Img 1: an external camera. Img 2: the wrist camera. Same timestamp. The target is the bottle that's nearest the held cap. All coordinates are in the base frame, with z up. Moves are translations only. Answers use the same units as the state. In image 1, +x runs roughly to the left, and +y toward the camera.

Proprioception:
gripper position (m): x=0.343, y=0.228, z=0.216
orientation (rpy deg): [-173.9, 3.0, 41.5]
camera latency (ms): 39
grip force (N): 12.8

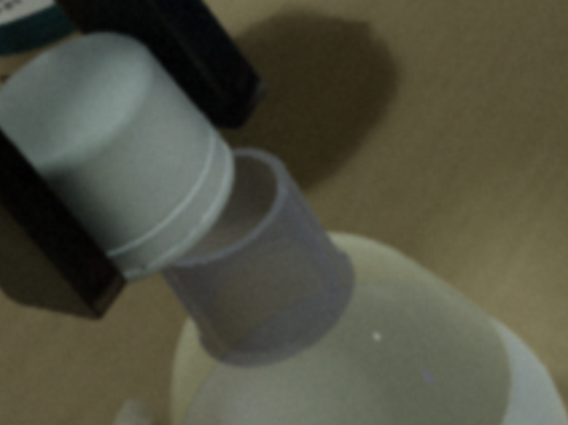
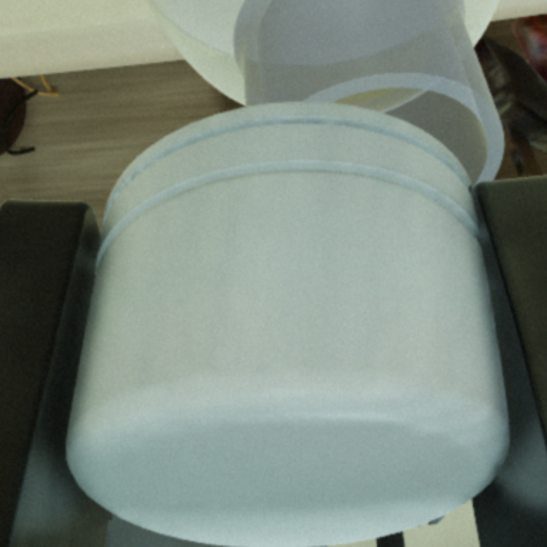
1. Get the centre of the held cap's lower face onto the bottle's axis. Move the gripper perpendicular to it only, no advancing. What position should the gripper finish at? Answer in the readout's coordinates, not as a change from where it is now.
x=0.335, y=0.224, z=0.216
